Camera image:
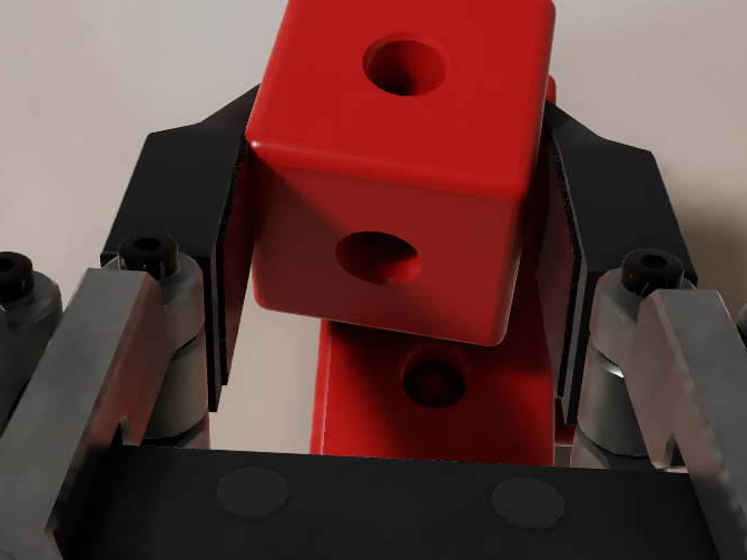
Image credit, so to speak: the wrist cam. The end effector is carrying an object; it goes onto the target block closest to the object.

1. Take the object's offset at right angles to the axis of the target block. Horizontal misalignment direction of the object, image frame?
left
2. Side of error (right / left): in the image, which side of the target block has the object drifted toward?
Left
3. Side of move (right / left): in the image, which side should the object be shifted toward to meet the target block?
Right
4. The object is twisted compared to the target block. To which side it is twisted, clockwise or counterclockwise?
Clockwise
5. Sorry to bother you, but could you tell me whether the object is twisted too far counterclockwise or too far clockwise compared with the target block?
Clockwise
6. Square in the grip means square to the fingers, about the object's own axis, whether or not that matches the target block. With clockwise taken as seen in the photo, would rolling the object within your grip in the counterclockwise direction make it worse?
No
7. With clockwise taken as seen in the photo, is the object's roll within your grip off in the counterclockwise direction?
No
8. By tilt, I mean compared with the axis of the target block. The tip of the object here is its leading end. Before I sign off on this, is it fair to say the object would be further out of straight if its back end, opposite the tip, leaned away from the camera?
Yes
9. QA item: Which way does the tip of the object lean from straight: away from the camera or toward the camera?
The tip leans 14.4° toward the camera.
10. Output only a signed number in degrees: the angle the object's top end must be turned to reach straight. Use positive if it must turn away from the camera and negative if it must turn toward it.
-14.4
